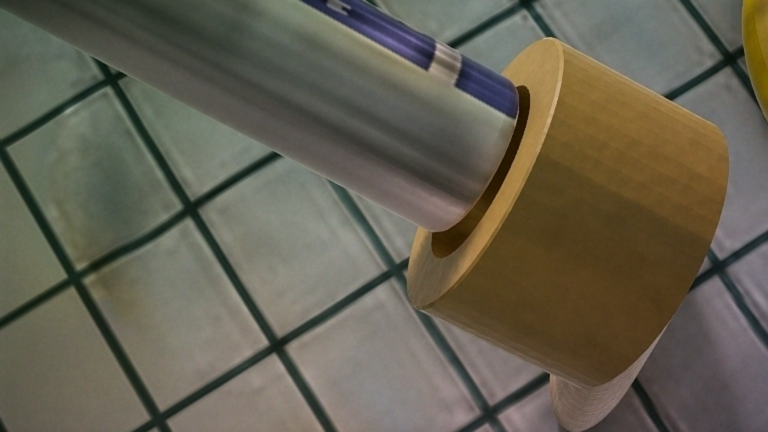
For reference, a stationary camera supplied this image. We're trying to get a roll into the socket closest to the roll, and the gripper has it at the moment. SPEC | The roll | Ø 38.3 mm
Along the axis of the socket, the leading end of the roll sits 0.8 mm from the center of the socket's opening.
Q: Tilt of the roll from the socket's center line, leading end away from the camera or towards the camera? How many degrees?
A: 0°
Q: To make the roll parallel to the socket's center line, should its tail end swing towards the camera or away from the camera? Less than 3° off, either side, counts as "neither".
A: neither
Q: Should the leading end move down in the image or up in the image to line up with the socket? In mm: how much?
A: Down, 2.1 mm
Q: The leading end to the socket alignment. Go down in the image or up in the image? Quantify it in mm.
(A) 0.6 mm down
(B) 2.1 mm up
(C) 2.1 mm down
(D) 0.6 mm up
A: C
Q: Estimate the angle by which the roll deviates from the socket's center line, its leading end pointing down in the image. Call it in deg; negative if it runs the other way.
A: 1
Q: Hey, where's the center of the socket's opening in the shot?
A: (479, 171)
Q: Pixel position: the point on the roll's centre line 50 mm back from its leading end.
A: (282, 56)
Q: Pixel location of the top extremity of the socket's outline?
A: (523, 85)
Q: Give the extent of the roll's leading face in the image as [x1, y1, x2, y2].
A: [438, 89, 524, 234]
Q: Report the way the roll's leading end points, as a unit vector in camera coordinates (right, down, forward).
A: [0.87, 0.45, 0.21]
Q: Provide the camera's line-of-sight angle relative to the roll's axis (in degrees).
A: 75°
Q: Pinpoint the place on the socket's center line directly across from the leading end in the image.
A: (475, 169)
